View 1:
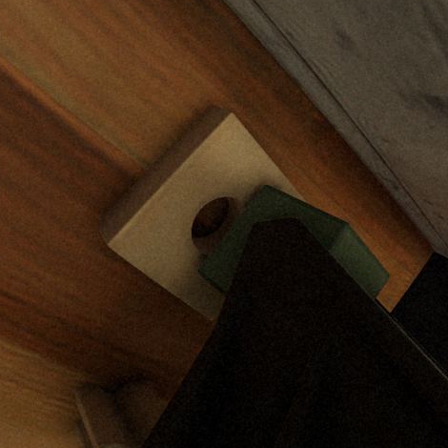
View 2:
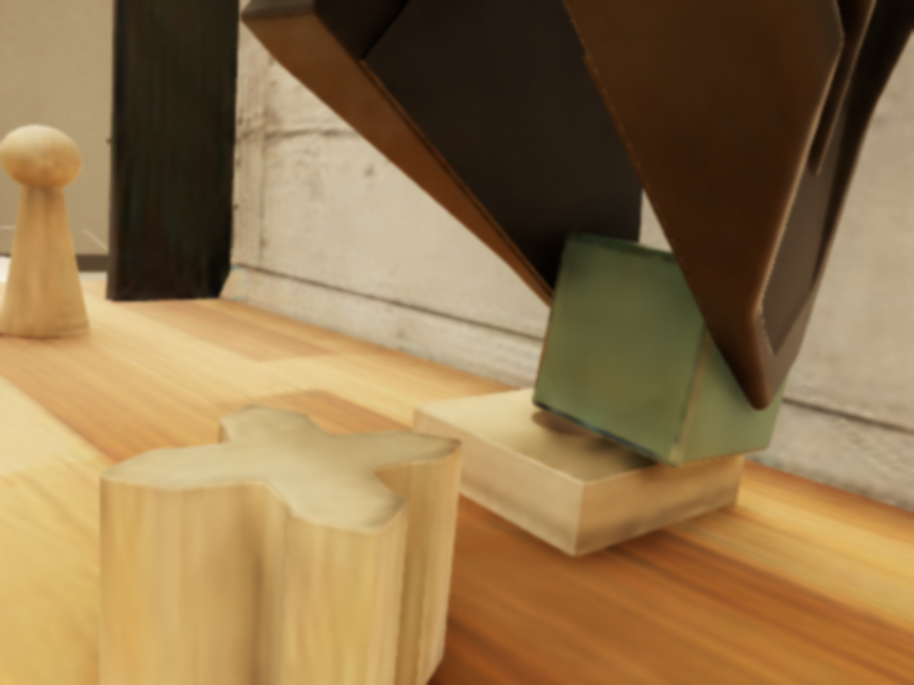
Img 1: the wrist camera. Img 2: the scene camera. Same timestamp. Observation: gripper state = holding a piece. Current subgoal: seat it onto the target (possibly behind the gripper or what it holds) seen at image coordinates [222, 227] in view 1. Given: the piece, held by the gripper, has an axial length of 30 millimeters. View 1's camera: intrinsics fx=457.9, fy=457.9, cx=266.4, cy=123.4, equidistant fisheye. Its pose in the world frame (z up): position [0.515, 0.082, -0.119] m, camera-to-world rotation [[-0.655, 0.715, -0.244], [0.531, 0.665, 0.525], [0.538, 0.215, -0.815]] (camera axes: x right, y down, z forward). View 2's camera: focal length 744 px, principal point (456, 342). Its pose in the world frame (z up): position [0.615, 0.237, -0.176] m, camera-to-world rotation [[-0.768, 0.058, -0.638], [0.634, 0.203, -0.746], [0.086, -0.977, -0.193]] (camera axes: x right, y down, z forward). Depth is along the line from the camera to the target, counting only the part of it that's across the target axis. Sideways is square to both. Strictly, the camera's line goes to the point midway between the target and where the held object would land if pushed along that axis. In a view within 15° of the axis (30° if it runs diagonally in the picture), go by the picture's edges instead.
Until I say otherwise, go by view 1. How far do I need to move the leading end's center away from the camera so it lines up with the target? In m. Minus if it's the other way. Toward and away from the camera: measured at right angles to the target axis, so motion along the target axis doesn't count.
-0.0135

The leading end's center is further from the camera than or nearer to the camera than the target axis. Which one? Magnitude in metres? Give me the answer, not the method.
0.0135 m further

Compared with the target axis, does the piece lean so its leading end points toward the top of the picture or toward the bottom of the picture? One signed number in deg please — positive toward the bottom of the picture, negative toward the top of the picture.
4

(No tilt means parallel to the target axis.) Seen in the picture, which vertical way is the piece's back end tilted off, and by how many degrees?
Up, 4°

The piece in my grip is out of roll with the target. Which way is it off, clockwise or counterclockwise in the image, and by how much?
Counterclockwise, by 2°.

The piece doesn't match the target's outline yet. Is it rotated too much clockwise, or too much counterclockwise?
It's rotated too much counterclockwise.

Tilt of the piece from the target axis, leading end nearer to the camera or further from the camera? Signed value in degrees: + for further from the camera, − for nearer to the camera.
-4

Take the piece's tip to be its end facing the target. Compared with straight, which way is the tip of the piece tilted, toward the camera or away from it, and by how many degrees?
Toward the camera, 4°
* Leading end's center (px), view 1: (259, 252)
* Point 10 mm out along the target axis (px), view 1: (241, 243)
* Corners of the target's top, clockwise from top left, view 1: (232, 111), (314, 209), (215, 322), (106, 246)
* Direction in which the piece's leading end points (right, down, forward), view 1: [-0.61, -0.20, 0.76]
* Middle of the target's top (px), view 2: (578, 421)
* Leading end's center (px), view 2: (648, 429)
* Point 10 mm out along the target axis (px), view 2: (585, 367)
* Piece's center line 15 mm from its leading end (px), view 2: (668, 342)
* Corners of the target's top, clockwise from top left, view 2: (412, 404), (572, 382), (750, 439), (588, 483)
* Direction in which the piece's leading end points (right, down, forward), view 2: [-0.18, 0.97, 0.19]
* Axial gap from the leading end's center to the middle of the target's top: 0.0024 m
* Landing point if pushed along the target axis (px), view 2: (646, 442)
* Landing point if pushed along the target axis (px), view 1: (255, 248)
